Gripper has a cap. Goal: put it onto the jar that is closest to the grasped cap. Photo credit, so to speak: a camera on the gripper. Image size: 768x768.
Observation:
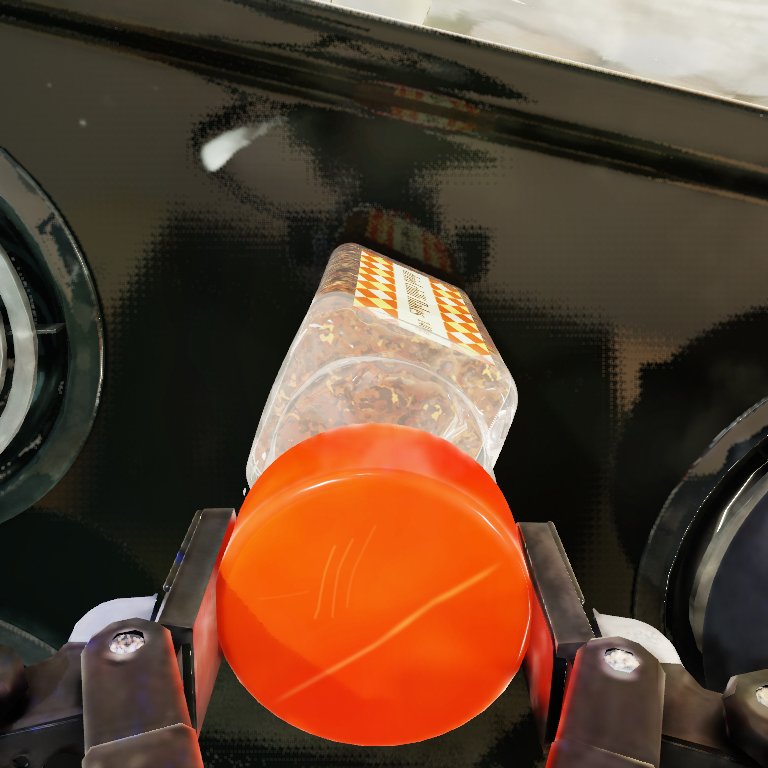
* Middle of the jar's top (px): (378, 505)
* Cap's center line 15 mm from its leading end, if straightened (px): (373, 599)
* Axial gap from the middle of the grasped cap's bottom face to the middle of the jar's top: 11.1 mm
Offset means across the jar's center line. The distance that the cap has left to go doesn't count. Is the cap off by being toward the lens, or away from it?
Away from the lens, 5.1 mm.
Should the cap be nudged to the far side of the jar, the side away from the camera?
No
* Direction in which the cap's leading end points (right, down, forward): [0.01, -0.31, 0.95]
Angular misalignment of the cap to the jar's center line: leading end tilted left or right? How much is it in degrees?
0°
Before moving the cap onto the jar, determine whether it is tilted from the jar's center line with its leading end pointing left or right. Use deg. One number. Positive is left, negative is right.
0
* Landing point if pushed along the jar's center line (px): (376, 526)
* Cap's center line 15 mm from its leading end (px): (373, 598)
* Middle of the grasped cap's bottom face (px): (375, 554)
